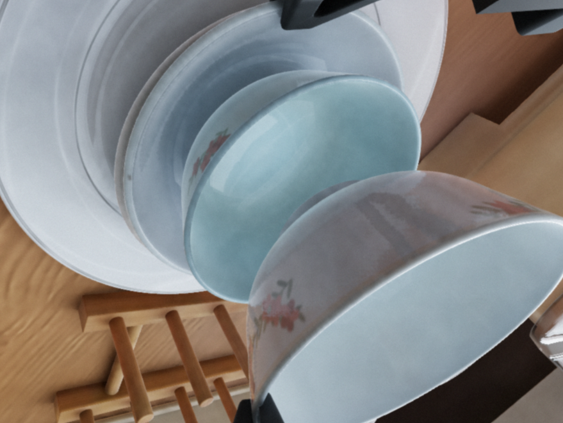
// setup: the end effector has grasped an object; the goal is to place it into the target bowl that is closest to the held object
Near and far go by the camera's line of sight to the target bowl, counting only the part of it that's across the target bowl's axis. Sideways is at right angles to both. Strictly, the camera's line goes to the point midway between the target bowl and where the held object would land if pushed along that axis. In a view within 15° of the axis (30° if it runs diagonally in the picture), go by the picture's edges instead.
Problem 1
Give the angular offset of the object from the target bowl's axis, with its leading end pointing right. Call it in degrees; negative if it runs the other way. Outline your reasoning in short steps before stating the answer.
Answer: Leading end at [332, 227]
50 mm back along its center line: [405, 329]
If it were straight, that would be at [417, 322]
The difference has a component of 13.7 px left
At about 2.97 px/mm, that's 13.7 / 2.97 = 4.6 mm
Its back end leans asin(4.6 / 50) = 5° that way, so its leading end points right
So: 5

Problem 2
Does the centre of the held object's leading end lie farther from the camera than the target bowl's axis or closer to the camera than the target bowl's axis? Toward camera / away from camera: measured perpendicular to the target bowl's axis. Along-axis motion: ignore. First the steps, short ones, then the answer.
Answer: Leading end at [332, 227], target bowl at [313, 205]
Gap along the axis ≈ 11.7 mm
Pushed straight in, it lands at [317, 210]
Its miss has a component of 6.2 px farther from the camera
Scale that way ≈ 1.36 px/mm
Offset = 6.2 / 1.36 = 4.6 mm
So: Farther

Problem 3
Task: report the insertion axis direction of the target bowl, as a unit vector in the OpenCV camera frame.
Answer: [-0.45, -0.58, 0.67]

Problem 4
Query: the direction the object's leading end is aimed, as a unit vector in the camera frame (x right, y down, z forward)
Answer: [-0.37, -0.63, 0.68]
